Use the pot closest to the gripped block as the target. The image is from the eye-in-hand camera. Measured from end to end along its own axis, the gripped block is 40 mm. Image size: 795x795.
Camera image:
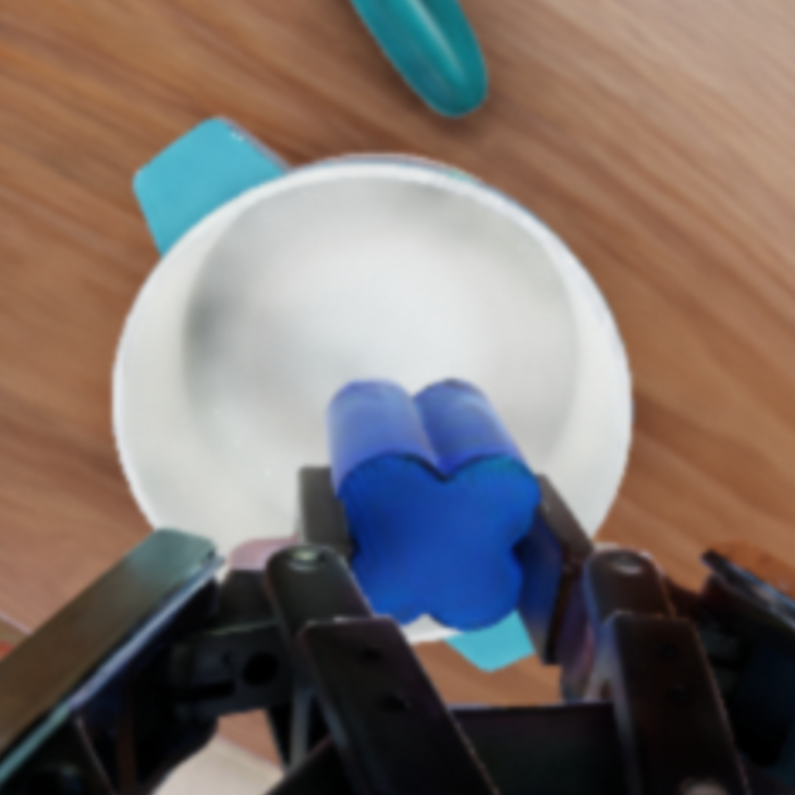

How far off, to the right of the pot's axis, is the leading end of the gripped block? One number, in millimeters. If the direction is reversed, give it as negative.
+9.1

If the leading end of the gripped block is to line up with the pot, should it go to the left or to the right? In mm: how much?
Left, 9.1 mm

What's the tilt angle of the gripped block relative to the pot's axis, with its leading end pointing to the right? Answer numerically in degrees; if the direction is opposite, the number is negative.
-8

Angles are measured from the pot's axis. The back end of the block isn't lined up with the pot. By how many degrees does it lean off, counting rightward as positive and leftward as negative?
+8°

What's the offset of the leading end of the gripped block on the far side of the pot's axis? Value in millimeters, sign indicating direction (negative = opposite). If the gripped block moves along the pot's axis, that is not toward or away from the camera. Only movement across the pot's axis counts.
-1.2

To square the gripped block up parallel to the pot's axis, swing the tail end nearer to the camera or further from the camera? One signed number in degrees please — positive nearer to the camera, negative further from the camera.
-1
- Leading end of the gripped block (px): (406, 456)
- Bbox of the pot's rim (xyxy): [121, 178, 620, 638]
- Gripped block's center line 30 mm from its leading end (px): (427, 521)
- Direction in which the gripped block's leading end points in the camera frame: [0.03, -0.43, 0.90]
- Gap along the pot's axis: 14.0 mm
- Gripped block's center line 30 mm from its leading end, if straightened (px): (404, 524)
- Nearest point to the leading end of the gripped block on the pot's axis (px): (365, 458)
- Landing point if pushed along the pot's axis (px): (407, 431)
